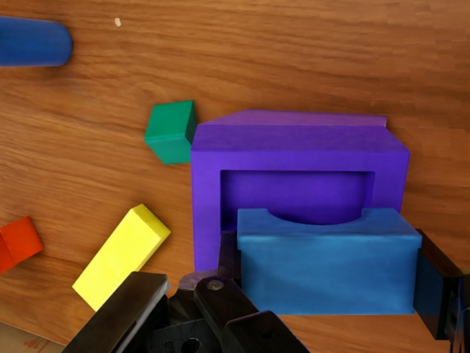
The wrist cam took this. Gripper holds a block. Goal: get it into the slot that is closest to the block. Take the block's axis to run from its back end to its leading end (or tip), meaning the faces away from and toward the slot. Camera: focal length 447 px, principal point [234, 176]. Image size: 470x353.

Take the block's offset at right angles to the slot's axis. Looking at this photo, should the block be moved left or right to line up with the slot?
It should be moved left.
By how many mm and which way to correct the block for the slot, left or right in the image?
3.1 mm left
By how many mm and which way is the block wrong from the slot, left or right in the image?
3.1 mm right
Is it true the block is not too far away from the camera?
No
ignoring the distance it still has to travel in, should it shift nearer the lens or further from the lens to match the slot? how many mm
nearer the lens, 12.5 mm
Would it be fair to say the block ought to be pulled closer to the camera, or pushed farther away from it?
pulled
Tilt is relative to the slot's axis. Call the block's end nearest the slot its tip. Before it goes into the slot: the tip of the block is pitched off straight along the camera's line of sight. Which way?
Away from the lens
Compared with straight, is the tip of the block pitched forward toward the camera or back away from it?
The tip is pitched back away from the camera.
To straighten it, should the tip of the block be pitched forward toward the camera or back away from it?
The tip should be pitched forward toward the camera.
